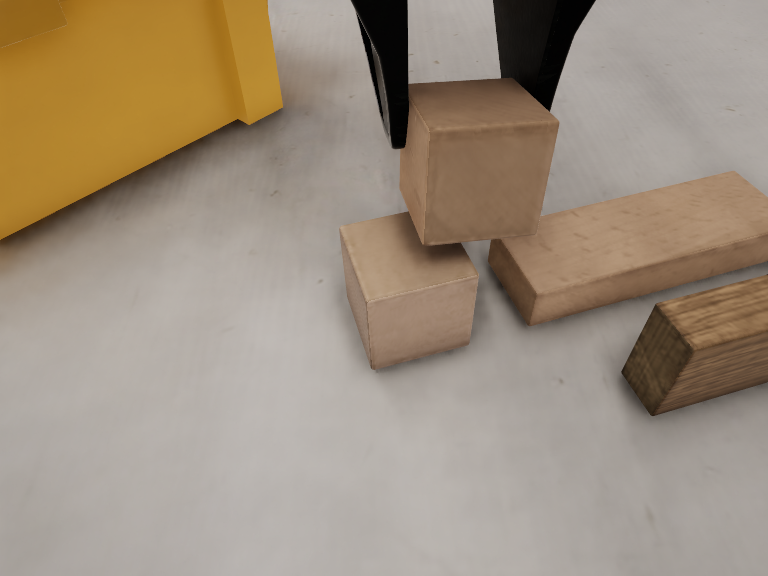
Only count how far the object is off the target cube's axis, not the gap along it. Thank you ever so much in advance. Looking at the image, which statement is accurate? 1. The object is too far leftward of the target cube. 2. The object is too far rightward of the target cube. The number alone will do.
2

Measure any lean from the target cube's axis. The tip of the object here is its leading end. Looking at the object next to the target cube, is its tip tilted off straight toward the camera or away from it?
Its tip is tilted off toward the camera.

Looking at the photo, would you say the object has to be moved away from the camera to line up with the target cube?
No

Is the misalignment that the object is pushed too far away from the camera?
Yes

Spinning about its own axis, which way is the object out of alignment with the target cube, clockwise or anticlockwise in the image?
It's out clockwise.
